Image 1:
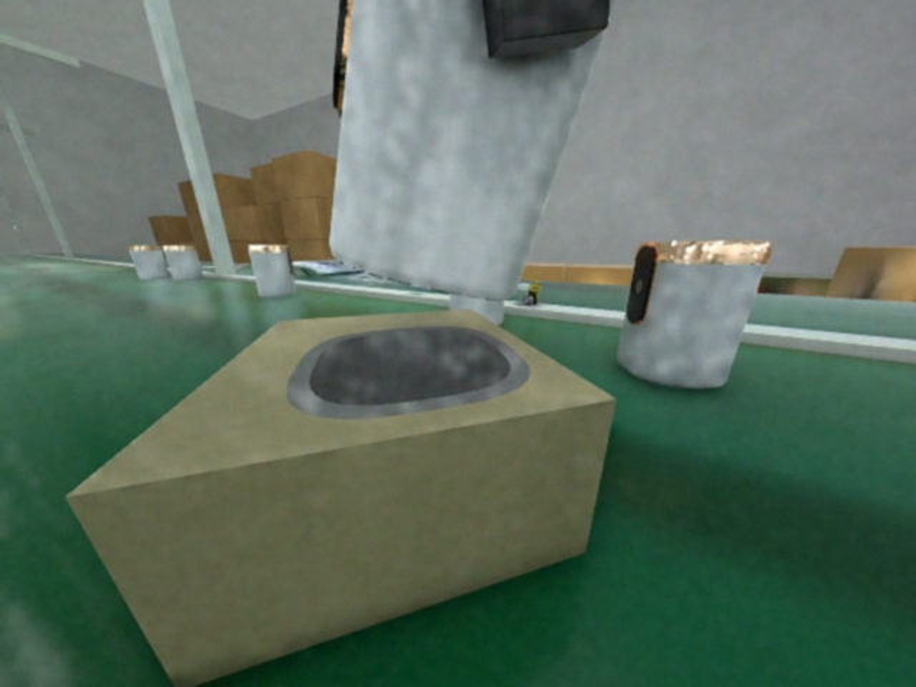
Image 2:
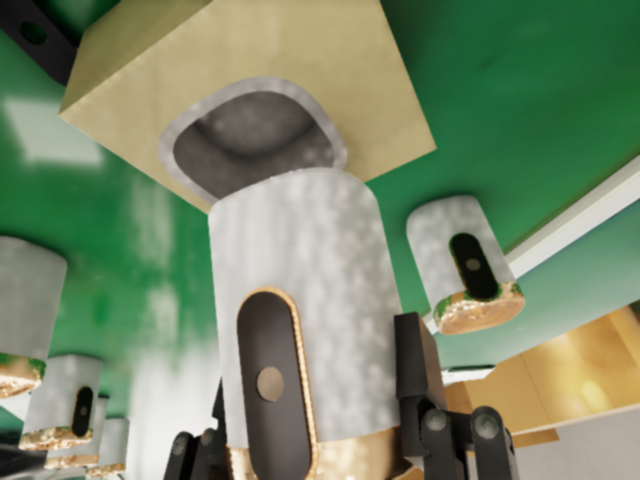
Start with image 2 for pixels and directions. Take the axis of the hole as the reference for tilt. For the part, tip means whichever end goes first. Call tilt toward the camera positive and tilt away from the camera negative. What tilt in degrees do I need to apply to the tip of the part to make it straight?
-15°
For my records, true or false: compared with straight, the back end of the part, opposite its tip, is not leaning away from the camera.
False
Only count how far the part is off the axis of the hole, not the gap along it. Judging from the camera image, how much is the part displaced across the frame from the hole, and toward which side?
10.5 mm toward the right
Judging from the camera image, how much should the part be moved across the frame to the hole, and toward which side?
10.5 mm toward the left
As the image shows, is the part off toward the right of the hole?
Yes
